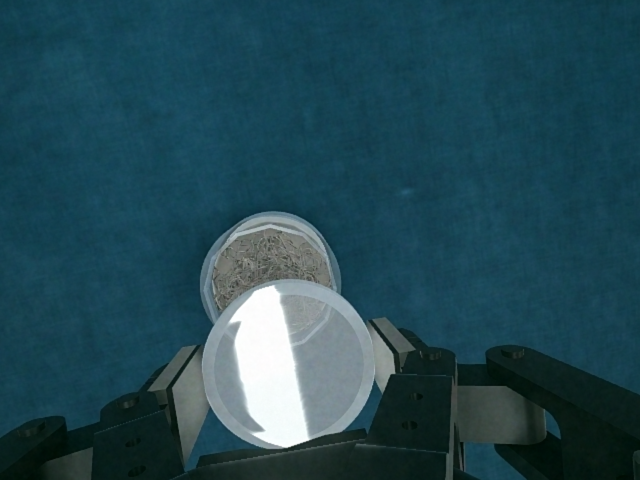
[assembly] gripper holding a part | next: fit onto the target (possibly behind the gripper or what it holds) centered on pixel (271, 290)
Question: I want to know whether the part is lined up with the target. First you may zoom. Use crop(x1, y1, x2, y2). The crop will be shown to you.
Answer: crop(100, 100, 480, 480)
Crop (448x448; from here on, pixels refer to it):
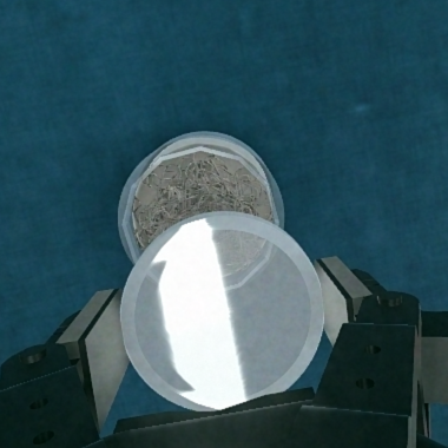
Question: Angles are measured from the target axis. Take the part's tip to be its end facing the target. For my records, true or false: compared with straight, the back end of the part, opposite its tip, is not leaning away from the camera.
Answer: True
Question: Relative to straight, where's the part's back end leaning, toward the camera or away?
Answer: It's leaning toward the camera.
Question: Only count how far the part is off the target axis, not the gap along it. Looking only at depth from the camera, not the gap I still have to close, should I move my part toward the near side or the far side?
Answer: Toward the near side.
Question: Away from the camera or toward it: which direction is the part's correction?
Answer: Toward the camera.
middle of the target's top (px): (201, 224)
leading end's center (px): (224, 307)
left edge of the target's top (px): (122, 219)
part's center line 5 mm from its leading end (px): (224, 313)
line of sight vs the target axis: 17°
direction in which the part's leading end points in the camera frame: [-0.09, -0.08, 0.99]
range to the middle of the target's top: 15.7 cm
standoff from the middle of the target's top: 20.5 mm
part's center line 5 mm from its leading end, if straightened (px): (224, 315)
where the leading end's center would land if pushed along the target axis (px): (224, 279)
